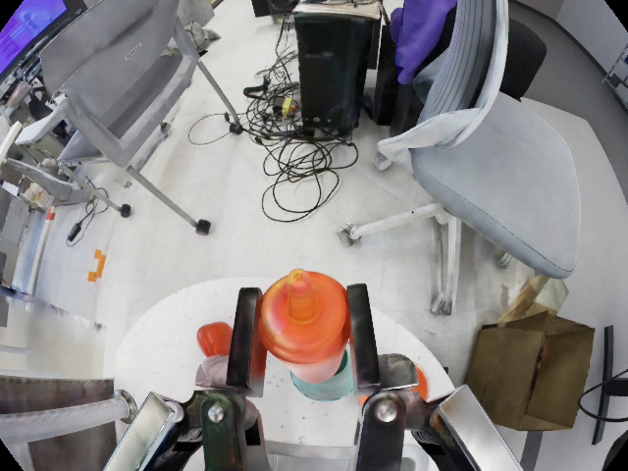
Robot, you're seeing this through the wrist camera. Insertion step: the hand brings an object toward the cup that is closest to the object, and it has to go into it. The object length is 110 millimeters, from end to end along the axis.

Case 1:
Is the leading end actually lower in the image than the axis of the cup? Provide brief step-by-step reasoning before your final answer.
Leading end at [314, 357], cup at [326, 369]
Gap along the axis ≈ 5.6 mm
Pushed straight in, it lands at [315, 356]
Its miss has a component of 12.6 px up in the image
Scale that way ≈ 1.43 px/mm
Offset = 12.6 / 1.43 = 8.8 mm
Answer: no
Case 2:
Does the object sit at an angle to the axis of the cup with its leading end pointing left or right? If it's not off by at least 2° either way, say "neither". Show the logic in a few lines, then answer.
Leading end at [314, 357]
50 mm back along its center line: [312, 346]
If it were straight, that would be at [307, 368]
The difference has a component of 5.0 px right
At about 2.17 px/mm, that's 5.0 / 2.17 = 2.3 mm
Its back end leans asin(2.3 / 50) = 3° that way, so its leading end points left
Answer: left
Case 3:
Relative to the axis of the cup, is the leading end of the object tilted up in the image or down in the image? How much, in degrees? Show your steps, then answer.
Leading end at [314, 357]
50 mm back along its center line: [312, 346]
If it were straight, that would be at [307, 368]
The difference has a component of 22.1 px up in the image
At about 2.08 px/mm, that's 22.1 / 2.08 = 10.6 mm
Its back end leans asin(10.6 / 50) = 12° that way, so its leading end points down in the image
Answer: 12° down
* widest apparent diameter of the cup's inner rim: 69 px
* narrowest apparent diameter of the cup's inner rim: 63 px
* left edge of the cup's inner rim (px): [291, 368]
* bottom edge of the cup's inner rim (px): [326, 401]
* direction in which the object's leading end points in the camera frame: [0.02, 0.55, 0.84]
